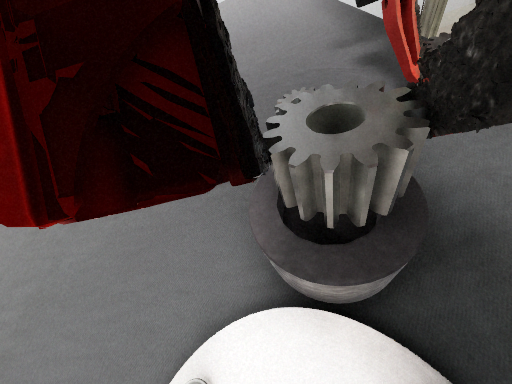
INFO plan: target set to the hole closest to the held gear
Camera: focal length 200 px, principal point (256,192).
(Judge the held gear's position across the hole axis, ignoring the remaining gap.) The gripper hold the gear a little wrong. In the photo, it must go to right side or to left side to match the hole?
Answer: Left side
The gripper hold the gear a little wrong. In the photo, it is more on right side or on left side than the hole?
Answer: Right side
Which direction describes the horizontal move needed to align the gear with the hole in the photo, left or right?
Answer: Left
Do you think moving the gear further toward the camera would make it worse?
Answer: Yes
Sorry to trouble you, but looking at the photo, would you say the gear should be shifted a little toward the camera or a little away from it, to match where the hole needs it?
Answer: away
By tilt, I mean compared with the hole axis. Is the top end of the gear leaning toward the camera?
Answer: No
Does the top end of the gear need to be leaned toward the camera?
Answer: Yes
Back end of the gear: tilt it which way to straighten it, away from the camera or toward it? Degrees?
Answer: Toward the camera, 3.2°
